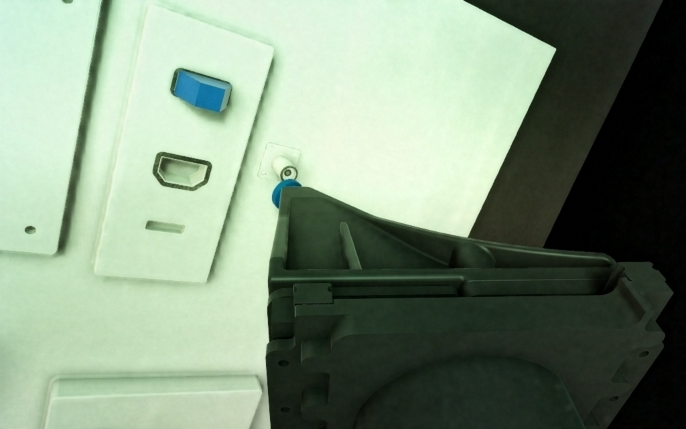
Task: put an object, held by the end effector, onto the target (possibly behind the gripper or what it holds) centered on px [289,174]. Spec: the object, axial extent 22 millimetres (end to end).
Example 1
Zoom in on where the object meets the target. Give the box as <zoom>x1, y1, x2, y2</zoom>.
<zoom>230, 150, 330, 250</zoom>
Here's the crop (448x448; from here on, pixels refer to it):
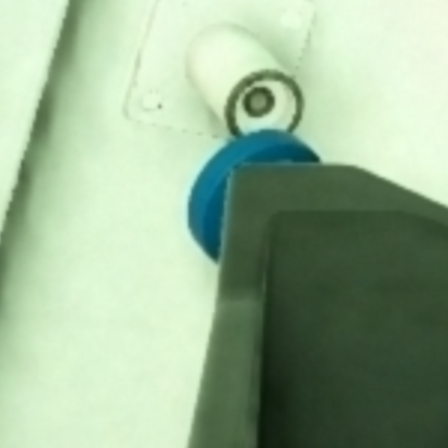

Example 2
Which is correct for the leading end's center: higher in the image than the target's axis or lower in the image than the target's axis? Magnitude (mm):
lower, 3.9 mm

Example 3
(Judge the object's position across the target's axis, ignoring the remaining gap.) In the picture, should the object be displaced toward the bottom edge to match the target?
No

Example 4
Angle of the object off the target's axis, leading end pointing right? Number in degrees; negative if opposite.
-11

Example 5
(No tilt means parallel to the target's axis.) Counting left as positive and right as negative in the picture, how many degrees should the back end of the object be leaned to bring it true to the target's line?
11°

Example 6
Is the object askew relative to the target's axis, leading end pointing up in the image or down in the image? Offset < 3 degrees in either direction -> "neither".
up

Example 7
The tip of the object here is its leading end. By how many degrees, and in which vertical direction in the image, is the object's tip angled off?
8° up

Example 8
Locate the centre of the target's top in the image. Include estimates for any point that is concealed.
(265, 110)

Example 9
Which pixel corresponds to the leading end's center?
(249, 192)

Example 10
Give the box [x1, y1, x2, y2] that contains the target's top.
[226, 71, 304, 148]

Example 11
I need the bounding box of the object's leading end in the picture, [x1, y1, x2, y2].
[184, 126, 312, 256]

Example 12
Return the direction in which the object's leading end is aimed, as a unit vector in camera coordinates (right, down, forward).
[-0.56, -0.51, 0.65]

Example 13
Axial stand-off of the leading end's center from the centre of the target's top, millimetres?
10.2 mm

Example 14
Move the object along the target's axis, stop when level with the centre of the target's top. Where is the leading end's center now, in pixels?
(218, 153)
